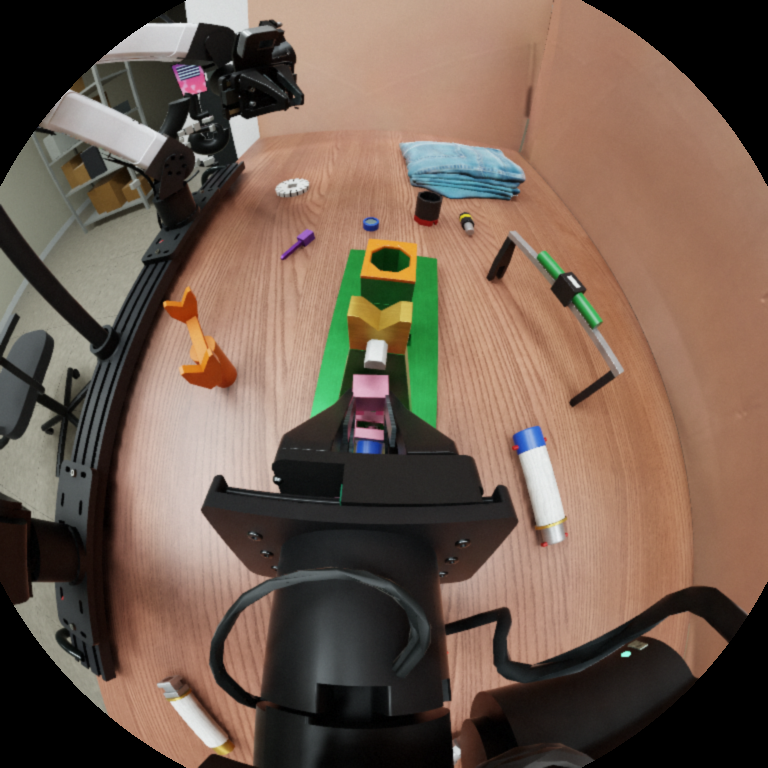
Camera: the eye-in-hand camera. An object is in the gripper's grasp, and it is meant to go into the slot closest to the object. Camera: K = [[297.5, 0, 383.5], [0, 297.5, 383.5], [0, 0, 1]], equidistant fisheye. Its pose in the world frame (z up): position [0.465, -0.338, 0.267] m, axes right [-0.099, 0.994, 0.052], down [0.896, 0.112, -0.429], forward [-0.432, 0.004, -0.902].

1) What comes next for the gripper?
Turn the object 6° clockwise, as seen from its top. Shift the object 0.15 cm right and 0.68 cm to the near side. Then guide it straight in.

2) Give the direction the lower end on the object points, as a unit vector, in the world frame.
[0.00, 0.00, -1.00]

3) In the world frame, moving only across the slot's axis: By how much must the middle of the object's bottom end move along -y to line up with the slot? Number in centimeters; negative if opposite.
-0.21

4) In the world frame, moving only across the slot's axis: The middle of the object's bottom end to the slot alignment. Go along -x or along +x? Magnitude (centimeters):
0.67 cm +x

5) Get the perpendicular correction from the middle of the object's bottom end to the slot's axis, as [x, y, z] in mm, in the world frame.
[6.7, 2.1, 0.0]

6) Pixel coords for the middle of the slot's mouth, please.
(371, 425)

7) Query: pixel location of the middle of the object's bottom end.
(369, 413)

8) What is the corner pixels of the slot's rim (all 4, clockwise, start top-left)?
(357, 419), (386, 422), (385, 430), (356, 427)

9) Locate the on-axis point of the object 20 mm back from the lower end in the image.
(370, 402)

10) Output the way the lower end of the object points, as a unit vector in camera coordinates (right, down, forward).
[-0.06, 0.43, 0.90]

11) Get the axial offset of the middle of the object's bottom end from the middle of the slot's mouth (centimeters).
0.52

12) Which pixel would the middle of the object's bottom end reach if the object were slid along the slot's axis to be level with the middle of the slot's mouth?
(369, 415)

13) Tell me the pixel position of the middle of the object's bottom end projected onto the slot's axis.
(371, 422)
